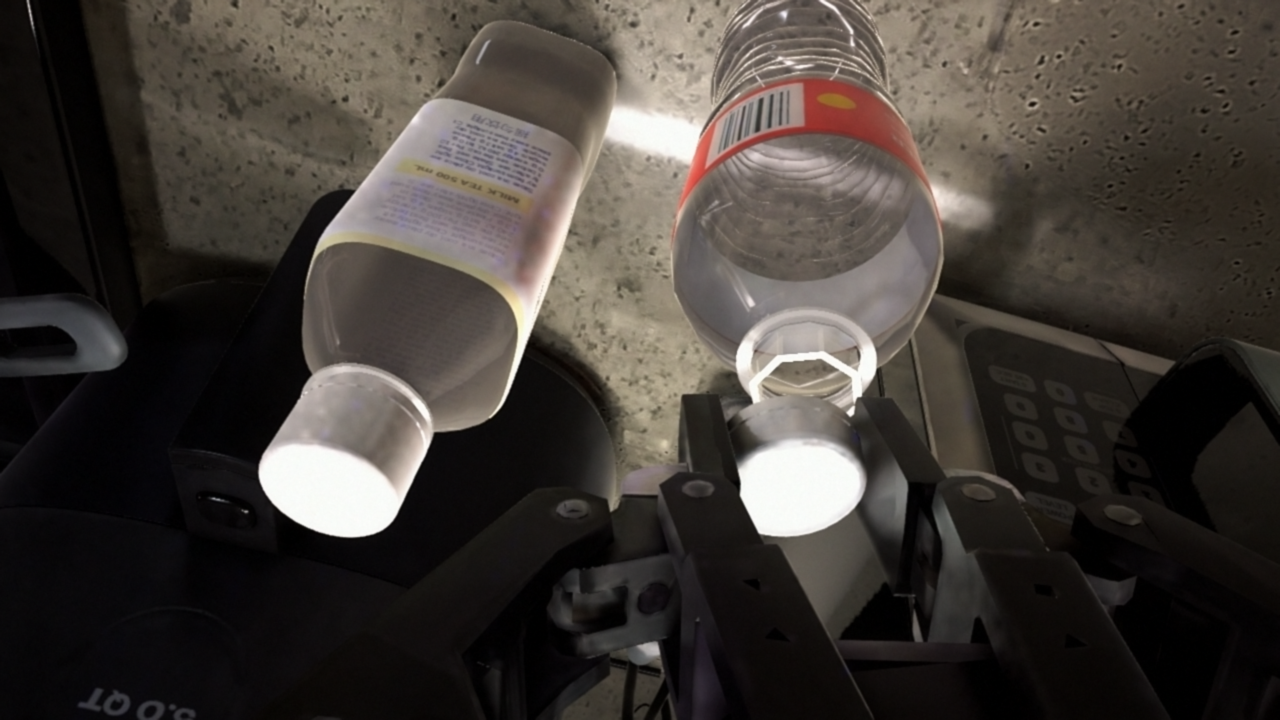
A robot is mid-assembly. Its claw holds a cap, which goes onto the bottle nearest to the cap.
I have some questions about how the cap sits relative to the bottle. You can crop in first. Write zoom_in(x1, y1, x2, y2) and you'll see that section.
zoom_in(640, 290, 890, 540)
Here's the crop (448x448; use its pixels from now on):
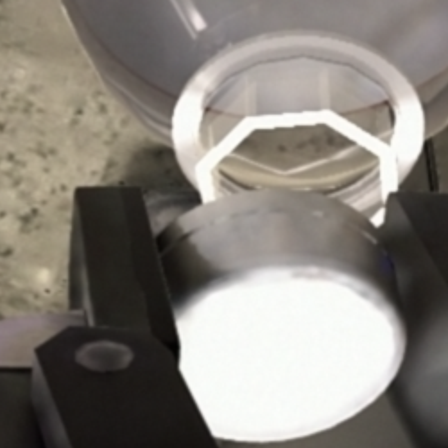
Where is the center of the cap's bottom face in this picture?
(259, 282)
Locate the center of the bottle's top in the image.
(298, 189)
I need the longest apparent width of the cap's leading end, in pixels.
263 px
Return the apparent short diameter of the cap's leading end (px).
179 px
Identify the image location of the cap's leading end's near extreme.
(256, 185)
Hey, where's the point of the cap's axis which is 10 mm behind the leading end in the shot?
(273, 351)
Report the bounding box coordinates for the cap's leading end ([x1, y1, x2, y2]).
[131, 186, 390, 369]
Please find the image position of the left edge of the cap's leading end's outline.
(129, 295)
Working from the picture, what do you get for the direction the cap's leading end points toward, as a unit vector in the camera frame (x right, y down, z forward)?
[-0.01, -0.63, 0.78]
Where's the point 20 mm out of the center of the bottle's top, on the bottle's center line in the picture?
(302, 319)
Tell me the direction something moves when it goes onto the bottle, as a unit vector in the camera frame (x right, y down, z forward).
[0.13, -0.63, 0.76]
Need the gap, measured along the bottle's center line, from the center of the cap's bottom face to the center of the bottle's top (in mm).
10.8 mm
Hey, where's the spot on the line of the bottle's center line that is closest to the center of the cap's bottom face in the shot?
(300, 256)
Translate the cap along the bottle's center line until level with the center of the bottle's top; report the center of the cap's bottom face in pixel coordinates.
(259, 215)
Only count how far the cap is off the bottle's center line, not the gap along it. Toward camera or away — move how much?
3.9 mm toward the camera.
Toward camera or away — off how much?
3.9 mm away from the camera.
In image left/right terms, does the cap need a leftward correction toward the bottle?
No
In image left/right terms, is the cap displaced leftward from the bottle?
Yes
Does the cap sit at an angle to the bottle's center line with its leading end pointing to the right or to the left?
left
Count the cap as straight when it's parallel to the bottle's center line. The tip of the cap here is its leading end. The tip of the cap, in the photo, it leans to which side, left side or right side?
left
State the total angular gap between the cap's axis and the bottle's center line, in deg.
8°
